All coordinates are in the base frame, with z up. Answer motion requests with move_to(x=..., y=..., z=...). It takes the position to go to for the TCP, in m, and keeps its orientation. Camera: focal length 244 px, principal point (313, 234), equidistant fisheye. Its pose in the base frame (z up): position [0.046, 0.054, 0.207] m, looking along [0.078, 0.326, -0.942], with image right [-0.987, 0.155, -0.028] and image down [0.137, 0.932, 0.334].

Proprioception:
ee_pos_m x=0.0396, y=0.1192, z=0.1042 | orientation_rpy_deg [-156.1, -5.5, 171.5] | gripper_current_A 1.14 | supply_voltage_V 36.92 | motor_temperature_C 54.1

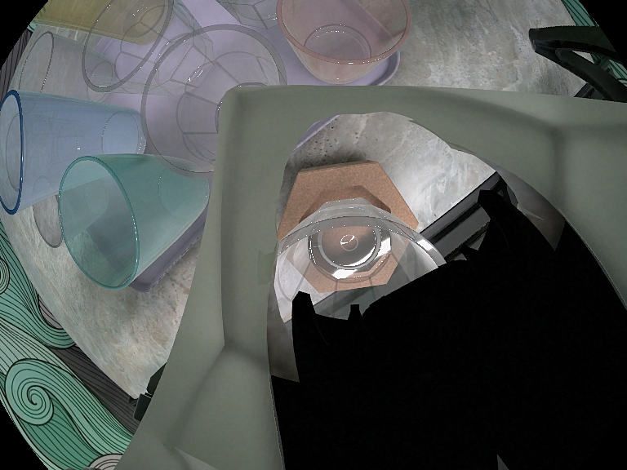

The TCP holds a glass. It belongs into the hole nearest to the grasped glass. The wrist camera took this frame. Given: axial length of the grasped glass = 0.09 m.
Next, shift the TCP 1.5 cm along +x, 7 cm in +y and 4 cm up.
move_to(x=0.0546, y=0.1892, z=0.1442)
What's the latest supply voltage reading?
36.92 V
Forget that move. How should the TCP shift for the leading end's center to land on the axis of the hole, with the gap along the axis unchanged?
move_to(x=0.0400, y=0.1155, z=0.1042)
